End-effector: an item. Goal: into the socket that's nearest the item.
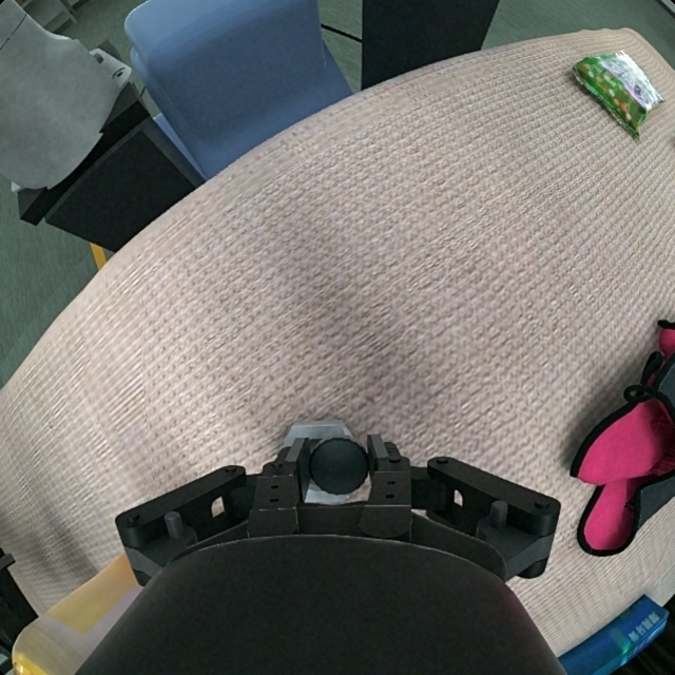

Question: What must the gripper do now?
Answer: Tilt the item's tail end 6.9° farther from the camera, pivoting on its leading end. Move the item 0.0112 m left and 0.0113 m farther from the camera. Then push it straight in.
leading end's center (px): [339, 461]
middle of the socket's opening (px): [318, 465]
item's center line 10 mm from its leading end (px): [339, 465]
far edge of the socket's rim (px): [313, 490]
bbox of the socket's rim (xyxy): [290, 438, 347, 491]
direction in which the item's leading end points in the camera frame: [0.03, 0.17, 0.99]
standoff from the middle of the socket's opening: 0.0168 m
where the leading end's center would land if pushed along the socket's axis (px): [340, 452]
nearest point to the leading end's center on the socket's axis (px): [315, 475]
